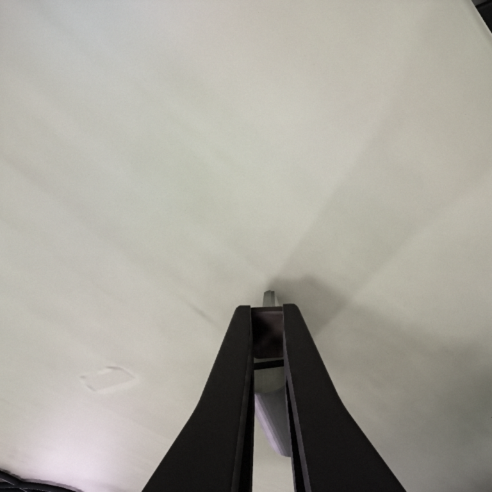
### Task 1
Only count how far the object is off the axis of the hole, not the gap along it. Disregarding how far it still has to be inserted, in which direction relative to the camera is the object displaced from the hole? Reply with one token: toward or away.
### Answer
toward

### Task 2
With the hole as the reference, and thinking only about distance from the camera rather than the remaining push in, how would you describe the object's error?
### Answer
Closer to the camera than the target

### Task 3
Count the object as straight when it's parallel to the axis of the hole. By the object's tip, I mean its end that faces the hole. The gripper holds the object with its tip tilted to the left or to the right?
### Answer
The tip is tilted to the left.

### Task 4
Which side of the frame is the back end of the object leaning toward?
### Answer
Right

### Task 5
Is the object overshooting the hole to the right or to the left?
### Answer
right

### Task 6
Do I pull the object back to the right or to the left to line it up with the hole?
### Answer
left

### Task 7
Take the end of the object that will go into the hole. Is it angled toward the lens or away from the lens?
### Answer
Away from the lens
